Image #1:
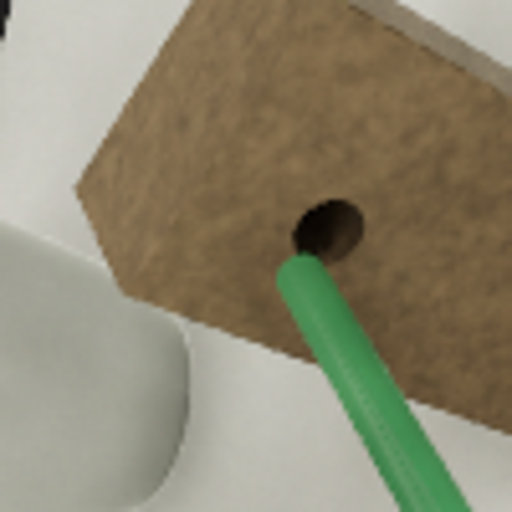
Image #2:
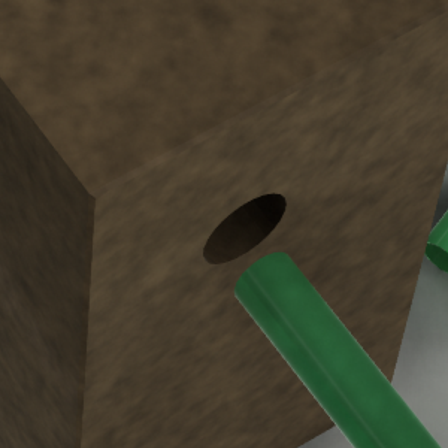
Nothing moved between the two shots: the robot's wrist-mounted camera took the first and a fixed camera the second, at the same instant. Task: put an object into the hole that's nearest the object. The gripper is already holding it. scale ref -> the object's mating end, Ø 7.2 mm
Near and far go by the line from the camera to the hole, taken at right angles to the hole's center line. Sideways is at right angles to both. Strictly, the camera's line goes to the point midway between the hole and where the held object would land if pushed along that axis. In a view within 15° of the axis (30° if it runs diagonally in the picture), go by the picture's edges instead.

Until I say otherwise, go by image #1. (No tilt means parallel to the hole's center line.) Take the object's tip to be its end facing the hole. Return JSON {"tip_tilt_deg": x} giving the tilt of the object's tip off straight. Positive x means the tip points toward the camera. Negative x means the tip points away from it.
{"tip_tilt_deg": -2}
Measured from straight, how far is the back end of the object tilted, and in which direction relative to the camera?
2°, toward the camera
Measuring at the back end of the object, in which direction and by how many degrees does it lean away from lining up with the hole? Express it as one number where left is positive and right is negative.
+2°
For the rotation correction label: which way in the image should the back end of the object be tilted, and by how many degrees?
Right, 2°
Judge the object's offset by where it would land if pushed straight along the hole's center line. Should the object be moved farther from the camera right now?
Yes
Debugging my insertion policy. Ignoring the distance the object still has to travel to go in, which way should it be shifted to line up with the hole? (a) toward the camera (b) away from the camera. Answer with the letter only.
b
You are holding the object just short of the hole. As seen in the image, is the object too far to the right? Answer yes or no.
No
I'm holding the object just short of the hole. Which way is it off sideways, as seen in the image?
Left.
